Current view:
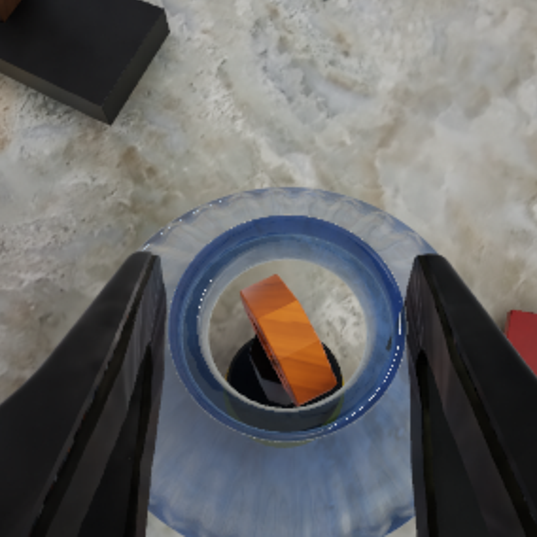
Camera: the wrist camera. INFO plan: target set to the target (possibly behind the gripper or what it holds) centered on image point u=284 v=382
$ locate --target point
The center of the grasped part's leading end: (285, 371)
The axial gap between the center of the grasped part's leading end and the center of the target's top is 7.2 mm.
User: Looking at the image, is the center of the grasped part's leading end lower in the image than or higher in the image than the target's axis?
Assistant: higher
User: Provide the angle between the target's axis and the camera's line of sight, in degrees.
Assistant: 5 deg
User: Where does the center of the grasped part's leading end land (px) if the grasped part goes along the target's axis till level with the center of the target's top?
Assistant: (285, 373)
